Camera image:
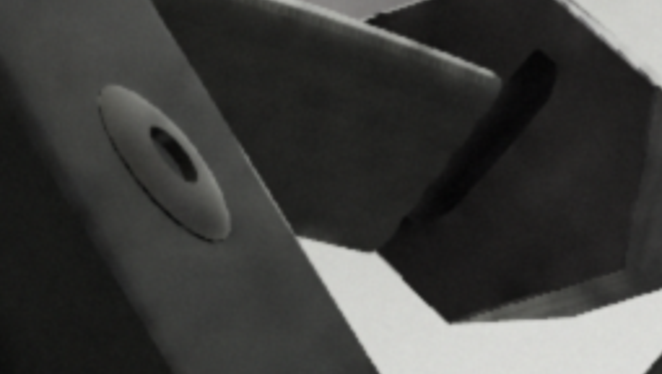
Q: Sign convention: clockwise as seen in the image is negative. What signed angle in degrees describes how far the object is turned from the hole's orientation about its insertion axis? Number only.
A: 3

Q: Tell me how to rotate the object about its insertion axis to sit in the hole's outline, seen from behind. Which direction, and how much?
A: Clockwise, 3 degrees

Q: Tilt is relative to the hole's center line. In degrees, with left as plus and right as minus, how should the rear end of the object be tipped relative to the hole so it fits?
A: -11°

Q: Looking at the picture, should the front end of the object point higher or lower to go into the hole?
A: higher

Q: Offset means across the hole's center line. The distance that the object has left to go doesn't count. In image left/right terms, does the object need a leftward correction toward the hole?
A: Yes

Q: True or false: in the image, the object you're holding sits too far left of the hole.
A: False

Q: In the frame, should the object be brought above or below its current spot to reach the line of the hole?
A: Above

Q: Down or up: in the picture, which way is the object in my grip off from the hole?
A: down

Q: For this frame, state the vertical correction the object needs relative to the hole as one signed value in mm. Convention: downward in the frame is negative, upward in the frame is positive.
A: +2.8 mm
